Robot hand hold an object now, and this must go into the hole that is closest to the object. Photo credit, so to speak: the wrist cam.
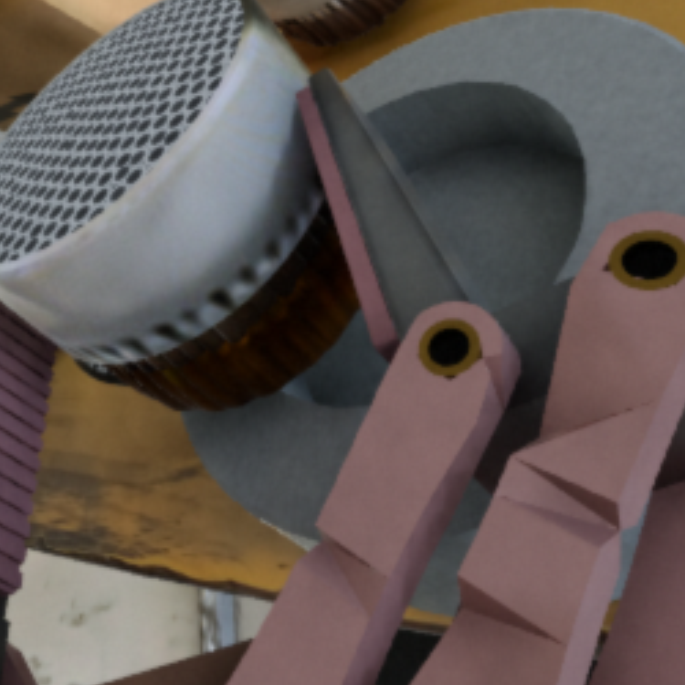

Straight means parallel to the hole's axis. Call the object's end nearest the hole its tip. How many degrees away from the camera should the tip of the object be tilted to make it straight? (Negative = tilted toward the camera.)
-4°
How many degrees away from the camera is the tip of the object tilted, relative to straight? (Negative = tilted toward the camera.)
4°
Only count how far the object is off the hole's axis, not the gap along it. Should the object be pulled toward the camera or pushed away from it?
pulled
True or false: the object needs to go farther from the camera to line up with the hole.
False
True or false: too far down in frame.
True
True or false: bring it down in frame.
False
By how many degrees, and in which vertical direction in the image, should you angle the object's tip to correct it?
5° up
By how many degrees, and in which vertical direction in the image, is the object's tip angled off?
5° down
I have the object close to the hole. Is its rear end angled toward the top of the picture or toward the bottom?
Top
